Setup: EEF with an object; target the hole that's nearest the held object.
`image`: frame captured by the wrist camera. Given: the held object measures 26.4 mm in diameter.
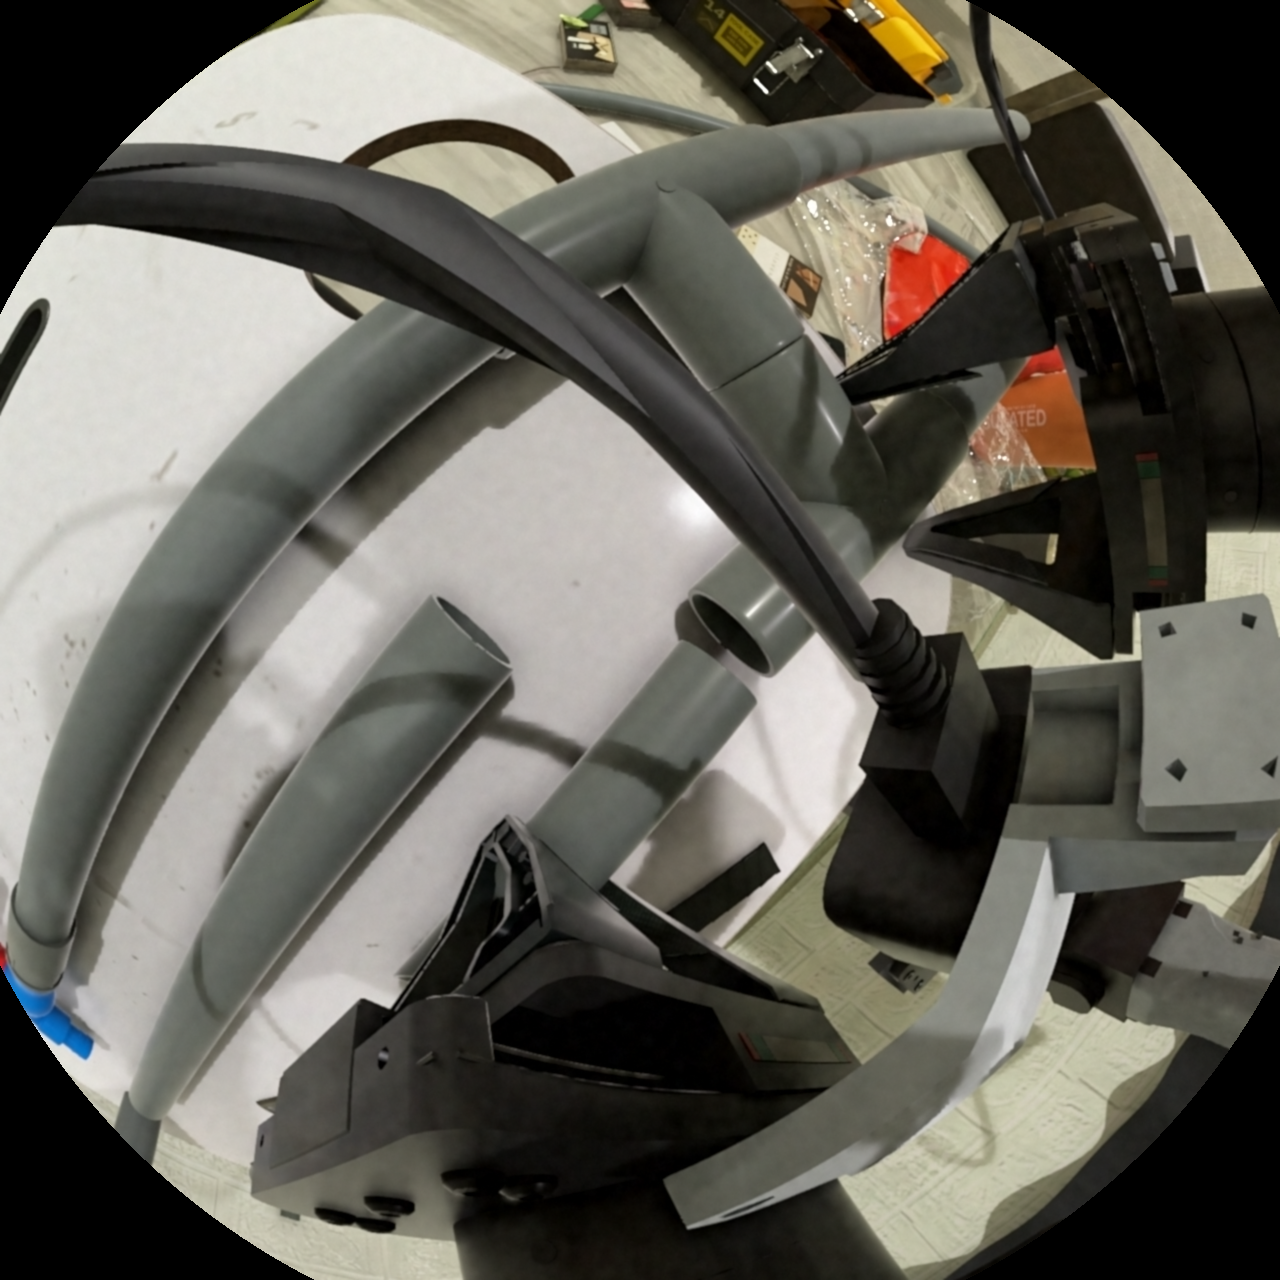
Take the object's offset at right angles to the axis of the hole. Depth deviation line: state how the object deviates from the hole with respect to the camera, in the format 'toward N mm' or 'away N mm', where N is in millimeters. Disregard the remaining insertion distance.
away 1.7 mm
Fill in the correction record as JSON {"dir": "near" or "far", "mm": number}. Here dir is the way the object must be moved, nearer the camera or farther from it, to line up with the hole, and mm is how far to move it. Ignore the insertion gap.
{"dir": "near", "mm": 1.7}
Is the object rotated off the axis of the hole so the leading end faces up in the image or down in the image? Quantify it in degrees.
7° up
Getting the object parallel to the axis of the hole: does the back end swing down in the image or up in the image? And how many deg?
7° up
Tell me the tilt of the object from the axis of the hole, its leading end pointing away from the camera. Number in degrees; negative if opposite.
-2
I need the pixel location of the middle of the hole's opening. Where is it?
(730, 634)
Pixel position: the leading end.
(718, 672)
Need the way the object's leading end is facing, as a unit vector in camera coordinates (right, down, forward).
[0.64, -0.76, 0.10]
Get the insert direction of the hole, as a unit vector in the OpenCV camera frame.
[0.73, -0.68, 0.11]
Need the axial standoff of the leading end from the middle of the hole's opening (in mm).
9.1
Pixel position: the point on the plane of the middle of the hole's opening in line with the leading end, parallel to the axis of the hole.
(742, 648)
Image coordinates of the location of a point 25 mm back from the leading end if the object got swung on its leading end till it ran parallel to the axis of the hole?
(648, 738)
